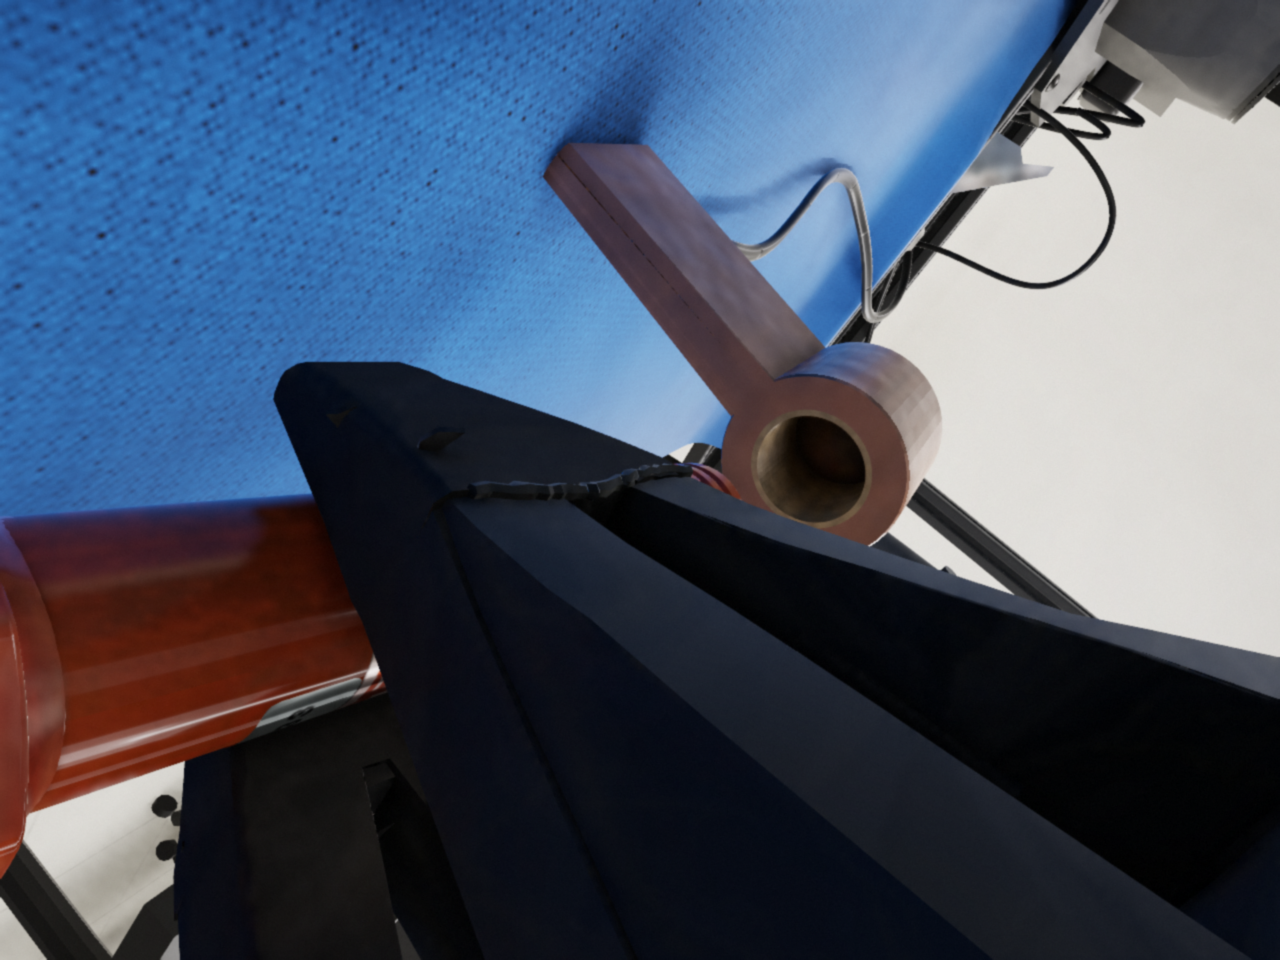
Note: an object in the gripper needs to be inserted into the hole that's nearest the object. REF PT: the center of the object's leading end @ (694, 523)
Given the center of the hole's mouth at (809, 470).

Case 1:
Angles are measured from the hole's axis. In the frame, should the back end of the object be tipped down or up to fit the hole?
down
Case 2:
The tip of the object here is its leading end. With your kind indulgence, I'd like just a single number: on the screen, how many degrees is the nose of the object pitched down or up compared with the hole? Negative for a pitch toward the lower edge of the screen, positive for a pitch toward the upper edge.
-14°
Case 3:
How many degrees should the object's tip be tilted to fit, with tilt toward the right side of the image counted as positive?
-5°
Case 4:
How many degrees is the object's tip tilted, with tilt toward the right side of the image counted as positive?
5°
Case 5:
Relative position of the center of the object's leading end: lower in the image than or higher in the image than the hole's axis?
Higher
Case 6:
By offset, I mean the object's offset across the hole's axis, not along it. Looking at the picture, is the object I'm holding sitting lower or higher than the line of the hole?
higher
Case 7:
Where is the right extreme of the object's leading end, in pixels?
(749, 535)
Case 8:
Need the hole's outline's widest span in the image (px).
112 px
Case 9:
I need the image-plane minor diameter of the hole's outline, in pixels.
102 px
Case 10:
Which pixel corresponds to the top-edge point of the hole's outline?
(813, 416)
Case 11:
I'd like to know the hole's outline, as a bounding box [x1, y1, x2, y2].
[756, 416, 865, 522]
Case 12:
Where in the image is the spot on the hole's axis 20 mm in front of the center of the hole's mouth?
(769, 509)
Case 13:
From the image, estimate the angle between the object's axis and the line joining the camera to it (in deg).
29°
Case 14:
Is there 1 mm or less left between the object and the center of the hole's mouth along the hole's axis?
No
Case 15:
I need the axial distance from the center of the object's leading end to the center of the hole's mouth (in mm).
32.9 mm
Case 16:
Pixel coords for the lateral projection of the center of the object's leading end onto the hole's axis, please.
(737, 541)
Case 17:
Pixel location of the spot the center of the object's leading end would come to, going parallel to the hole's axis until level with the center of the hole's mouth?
(773, 456)
